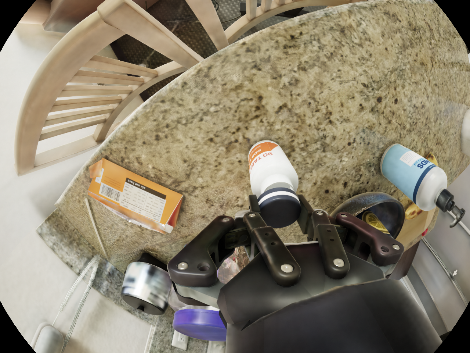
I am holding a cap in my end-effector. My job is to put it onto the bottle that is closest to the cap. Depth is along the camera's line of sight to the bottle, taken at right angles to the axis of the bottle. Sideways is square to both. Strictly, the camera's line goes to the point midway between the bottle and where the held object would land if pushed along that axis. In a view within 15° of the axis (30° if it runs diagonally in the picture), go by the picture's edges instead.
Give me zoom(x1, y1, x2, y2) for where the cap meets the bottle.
zoom(210, 160, 310, 260)
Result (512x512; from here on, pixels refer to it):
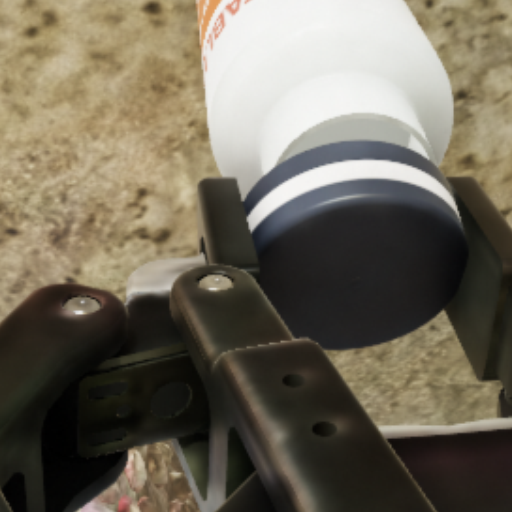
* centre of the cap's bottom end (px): (345, 222)
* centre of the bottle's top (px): (354, 189)
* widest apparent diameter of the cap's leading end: 220 px
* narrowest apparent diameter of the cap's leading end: 152 px
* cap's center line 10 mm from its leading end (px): (353, 264)
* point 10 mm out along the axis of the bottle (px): (364, 221)
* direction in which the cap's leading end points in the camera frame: [0.03, -0.60, 0.80]
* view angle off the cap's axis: 46.6°
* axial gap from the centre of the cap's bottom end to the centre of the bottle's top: 4 mm
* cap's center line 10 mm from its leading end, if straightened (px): (354, 256)
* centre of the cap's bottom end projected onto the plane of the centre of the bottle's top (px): (341, 209)
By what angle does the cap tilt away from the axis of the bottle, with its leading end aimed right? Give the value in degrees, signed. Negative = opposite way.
+3.5
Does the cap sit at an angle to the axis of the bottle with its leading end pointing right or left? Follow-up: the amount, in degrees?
3.5° right
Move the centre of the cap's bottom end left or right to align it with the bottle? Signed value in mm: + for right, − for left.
+3
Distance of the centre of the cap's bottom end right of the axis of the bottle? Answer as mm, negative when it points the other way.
-3
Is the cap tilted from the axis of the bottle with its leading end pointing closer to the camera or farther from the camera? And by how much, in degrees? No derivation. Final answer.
9.3° closer
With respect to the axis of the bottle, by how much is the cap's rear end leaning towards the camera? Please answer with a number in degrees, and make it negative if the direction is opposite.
-9.3
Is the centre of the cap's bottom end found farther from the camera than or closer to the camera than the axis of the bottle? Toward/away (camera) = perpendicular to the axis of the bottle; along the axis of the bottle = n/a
farther
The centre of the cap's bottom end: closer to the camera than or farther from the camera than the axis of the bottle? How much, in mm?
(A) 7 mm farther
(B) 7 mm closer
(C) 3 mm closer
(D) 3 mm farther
D
